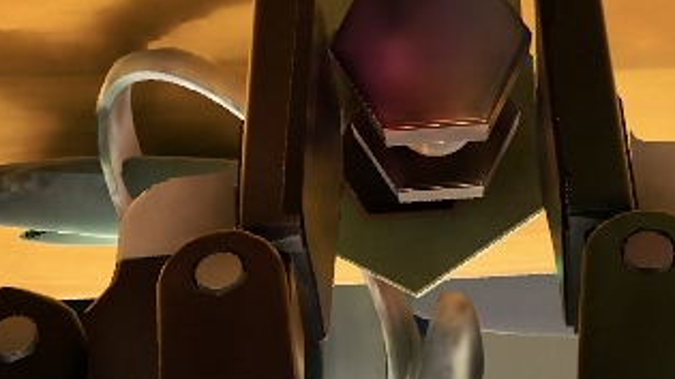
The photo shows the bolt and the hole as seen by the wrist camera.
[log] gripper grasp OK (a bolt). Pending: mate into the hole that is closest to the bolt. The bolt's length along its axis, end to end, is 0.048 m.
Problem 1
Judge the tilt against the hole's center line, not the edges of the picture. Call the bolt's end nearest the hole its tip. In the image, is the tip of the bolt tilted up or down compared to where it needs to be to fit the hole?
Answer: down
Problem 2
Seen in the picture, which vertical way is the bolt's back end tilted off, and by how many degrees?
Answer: Up, 6°
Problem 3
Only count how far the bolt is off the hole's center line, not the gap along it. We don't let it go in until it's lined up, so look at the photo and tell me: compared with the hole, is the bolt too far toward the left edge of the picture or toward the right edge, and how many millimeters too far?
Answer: Toward the right edge, 4 mm
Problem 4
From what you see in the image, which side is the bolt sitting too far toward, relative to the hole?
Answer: The right
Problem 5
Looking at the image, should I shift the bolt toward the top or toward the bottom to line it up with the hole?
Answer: Shift it toward the bottom of the image.
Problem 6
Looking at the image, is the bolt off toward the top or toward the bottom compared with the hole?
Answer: It's off toward the top of the image.
